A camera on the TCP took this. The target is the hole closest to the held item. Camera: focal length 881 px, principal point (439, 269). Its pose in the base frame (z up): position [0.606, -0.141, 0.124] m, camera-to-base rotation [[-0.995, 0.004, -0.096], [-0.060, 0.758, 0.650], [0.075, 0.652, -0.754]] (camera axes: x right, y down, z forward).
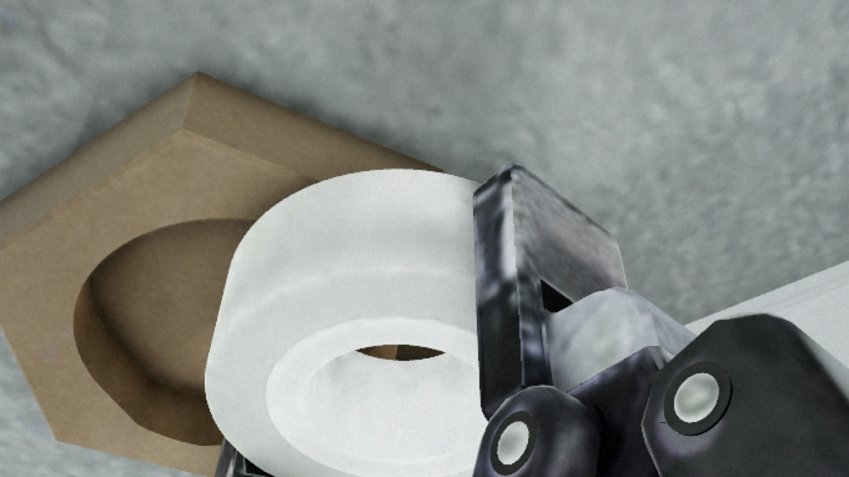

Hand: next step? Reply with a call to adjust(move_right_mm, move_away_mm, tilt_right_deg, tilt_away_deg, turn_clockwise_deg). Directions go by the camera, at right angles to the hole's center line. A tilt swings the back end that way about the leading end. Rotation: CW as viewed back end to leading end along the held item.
adjust(-25.8, 18.2, 4, -3, 0)
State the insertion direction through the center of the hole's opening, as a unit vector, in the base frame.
[0.00, 0.00, -1.00]
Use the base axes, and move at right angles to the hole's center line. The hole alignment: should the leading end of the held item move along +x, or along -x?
+x
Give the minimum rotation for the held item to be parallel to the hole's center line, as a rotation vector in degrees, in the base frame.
[3, -4, 0]
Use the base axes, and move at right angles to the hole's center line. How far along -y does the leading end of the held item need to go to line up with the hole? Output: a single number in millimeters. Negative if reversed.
-16
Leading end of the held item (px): (398, 308)
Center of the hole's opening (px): (236, 347)
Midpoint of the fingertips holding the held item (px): (406, 310)
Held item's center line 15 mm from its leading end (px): (395, 384)
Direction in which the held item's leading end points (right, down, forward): [0.00, -0.69, 0.72]
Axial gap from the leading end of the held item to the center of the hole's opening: 8 mm
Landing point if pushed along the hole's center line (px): (396, 274)
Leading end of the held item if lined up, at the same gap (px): (231, 383)
